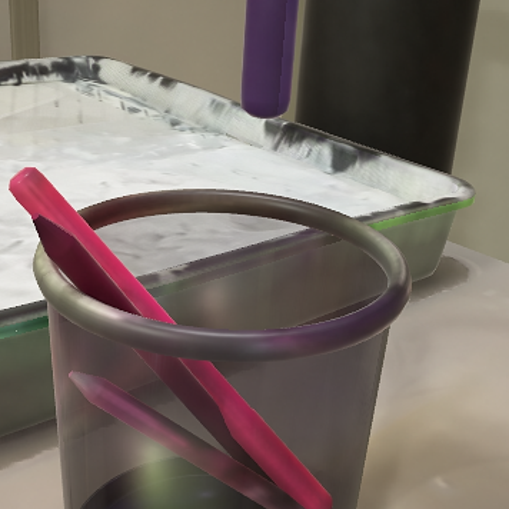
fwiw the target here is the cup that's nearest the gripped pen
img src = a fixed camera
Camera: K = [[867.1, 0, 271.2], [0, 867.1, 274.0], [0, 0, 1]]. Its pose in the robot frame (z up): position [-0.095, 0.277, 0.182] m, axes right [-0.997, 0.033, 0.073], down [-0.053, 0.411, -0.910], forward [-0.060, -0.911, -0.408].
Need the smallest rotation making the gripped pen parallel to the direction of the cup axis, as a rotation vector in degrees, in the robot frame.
[0, 1, 0]
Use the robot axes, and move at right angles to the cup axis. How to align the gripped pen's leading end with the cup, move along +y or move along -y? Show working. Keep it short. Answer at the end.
Move right ≈ -6.8 mm, along [-1.00, 0.02, 0.00]
Move farther from the camera ≈ 3.9 mm, along [-0.02, -1.00, 0.00]
y: -6.8 × 0.02 + 3.9 × -1.0 = -4.0 mm
Final answer: -y
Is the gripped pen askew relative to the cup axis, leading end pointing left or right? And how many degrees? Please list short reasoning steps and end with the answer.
Leading end at (263, 115)
20 mm back along its center line: (271, 25)
If it were straight, that would be at (270, 25)
The difference has a component of 1.1 px right
At about 4.59 px/mm, that's 1.1 / 4.59 = 0.2 mm
Its tail end leans asin(0.2 / 20) = 1° that way, so its leading end points left
Final answer: left, 1 deg
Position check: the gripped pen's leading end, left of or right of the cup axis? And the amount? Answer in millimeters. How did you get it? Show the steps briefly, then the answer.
Leading end at (263, 115), cup at (226, 248)
Gap along the axis ≈ 35.0 mm
Pushed straight in, it lands at (253, 256)
Its miss has a component of 27.9 px right
Scale that way ≈ 4.07 px/mm
Offset = 27.9 / 4.07 = 6.9 mm
Final answer: right, 6.9 mm
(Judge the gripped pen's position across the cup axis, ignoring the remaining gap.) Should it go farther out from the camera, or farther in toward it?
Farther out from the camera, 3.9 mm.
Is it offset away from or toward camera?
Toward
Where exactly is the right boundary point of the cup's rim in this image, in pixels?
(394, 259)
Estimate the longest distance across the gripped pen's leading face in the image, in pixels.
44 px
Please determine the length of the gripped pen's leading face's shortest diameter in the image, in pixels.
11 px
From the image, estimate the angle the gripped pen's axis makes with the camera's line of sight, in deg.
76 deg
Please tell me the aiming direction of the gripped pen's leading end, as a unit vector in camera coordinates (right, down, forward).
[-0.08, 0.91, 0.41]
